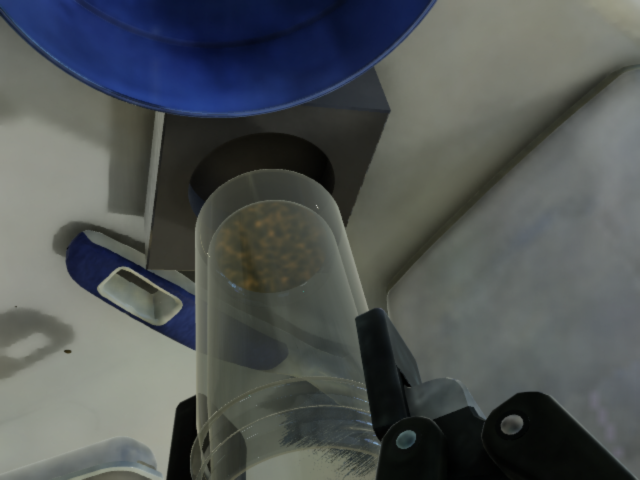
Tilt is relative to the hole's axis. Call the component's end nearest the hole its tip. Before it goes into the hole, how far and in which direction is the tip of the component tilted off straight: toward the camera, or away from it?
12.8° away from the camera
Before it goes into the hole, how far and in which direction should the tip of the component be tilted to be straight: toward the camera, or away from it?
12.8° toward the camera
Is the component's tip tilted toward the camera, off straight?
No.
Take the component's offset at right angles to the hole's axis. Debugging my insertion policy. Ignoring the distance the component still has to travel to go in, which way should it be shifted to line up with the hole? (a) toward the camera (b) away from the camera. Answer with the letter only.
a
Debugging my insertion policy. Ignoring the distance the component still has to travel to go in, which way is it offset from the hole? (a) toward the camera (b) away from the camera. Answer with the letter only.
b
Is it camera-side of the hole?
No.
